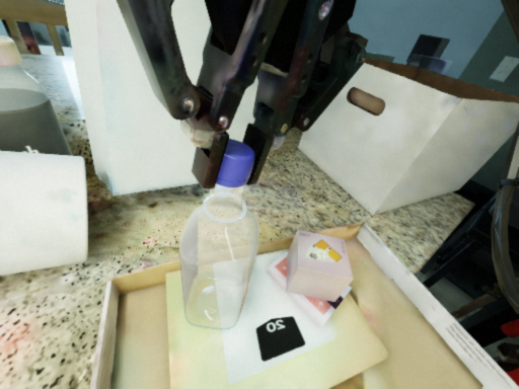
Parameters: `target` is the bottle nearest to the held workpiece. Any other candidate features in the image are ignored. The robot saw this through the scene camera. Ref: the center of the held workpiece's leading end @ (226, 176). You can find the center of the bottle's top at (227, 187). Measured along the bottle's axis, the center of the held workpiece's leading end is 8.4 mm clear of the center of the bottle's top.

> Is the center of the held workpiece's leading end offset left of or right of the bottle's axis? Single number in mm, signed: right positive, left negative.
-1.3
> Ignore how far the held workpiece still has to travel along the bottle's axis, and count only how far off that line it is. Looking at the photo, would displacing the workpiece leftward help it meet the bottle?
No
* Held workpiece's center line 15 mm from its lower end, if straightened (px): (228, 156)
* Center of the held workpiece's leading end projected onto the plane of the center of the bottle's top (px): (225, 185)
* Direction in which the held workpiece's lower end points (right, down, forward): [-0.30, 0.81, 0.51]
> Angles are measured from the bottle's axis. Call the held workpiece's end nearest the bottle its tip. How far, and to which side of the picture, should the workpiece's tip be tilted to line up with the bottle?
8.1° to the right
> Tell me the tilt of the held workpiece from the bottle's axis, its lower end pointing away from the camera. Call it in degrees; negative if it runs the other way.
-6.3
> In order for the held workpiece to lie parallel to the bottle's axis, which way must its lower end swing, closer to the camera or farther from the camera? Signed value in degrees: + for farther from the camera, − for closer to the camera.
6.3
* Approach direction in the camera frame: [-0.17, 0.76, 0.62]
